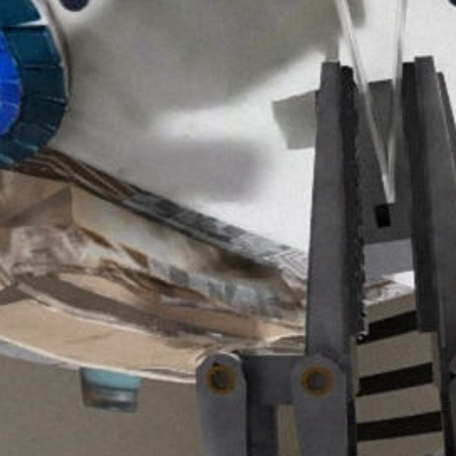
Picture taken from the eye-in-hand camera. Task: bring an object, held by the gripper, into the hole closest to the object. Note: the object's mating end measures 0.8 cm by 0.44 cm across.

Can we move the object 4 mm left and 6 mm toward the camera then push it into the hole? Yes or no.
No. Roll the object 4° counterclockwise, as seen from its rear end. Then make that move, and guide it straight in.
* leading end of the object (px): [390, 194]
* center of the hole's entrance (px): [382, 215]
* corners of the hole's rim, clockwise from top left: [373, 205], [387, 203], [391, 226], [376, 228]
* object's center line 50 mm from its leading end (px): [382, 118]
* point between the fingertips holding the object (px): [378, 88]
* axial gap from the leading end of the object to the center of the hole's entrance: 3 mm
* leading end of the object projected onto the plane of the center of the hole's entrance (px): [391, 198]
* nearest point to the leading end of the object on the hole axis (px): [381, 212]
